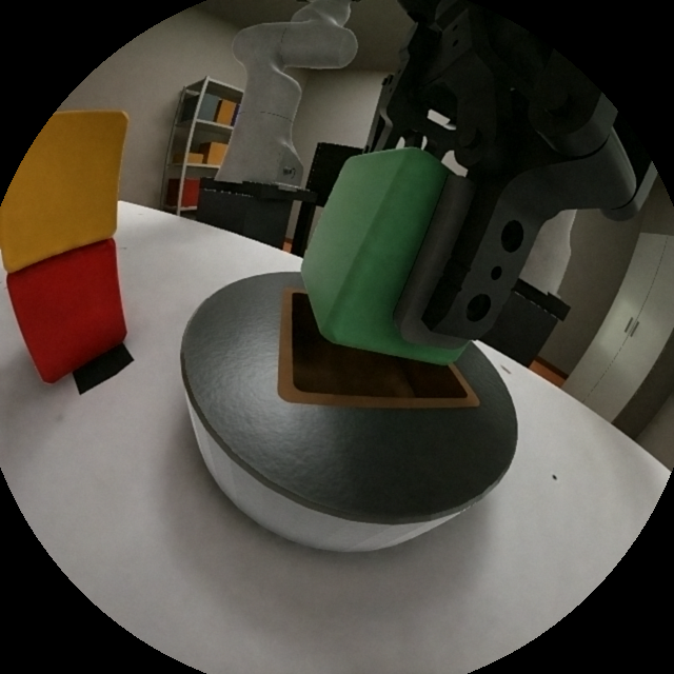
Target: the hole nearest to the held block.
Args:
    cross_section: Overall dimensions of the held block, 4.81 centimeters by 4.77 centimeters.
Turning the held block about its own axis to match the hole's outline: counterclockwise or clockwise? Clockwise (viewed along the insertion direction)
clockwise
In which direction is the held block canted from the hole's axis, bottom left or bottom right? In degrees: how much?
left, 7°
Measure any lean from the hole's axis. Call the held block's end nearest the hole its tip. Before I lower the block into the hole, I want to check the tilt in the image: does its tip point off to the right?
No
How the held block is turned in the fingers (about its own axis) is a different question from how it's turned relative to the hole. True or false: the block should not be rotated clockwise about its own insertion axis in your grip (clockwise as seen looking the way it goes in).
False
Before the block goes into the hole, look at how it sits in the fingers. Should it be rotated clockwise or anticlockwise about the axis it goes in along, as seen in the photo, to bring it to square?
It should be rotated clockwise.
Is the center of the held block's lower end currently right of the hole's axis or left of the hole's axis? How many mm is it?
left, 3.4 mm
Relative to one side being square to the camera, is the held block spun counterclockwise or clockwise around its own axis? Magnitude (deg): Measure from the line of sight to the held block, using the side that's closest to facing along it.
counterclockwise, 33°
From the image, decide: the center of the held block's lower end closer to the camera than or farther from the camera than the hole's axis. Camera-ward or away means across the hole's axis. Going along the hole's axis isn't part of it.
farther
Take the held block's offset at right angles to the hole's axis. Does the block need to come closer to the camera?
Yes.
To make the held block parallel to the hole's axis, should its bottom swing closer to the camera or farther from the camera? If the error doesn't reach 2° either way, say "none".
farther
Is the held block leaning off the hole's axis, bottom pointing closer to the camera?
yes
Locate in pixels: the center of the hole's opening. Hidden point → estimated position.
[372, 338]
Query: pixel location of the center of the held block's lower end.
[370, 315]
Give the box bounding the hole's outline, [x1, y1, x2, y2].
[291, 291, 470, 398]
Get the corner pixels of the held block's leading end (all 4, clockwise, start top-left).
[298, 270], [394, 301], [451, 369], [320, 344]
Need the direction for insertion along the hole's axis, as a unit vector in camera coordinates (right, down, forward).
[-0.26, 0.81, 0.52]
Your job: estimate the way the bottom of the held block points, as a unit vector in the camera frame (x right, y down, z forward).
[-0.40, 0.79, 0.47]
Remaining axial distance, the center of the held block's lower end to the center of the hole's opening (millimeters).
3.7 mm
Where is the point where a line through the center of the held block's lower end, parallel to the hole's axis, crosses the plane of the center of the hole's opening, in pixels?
[367, 324]
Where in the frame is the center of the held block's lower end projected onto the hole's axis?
[376, 328]
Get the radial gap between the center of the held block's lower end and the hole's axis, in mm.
8.8 mm
